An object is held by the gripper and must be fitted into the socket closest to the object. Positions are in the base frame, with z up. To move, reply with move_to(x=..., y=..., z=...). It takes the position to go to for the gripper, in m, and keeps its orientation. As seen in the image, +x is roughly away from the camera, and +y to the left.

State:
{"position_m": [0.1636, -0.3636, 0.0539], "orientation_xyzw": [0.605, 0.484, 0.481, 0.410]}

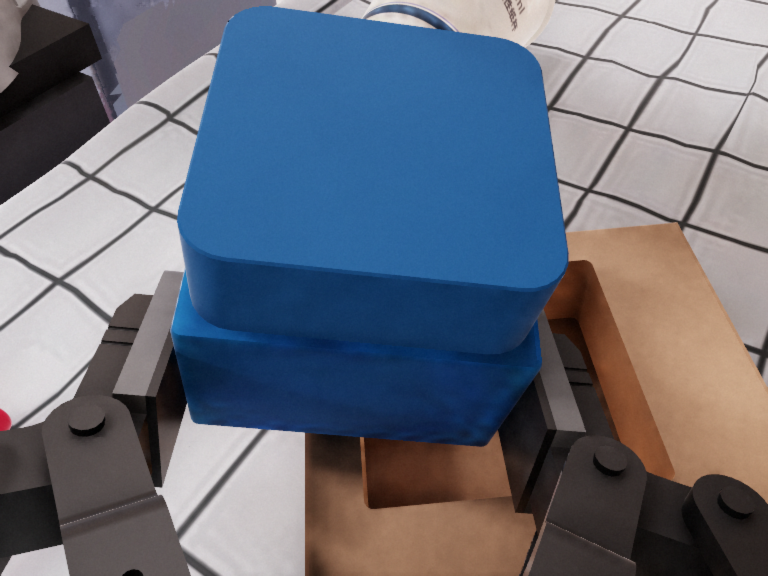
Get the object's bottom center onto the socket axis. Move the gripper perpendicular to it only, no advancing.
move_to(x=0.1518, y=-0.3959, z=0.0539)
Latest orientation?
[0.605, 0.484, 0.481, 0.410]
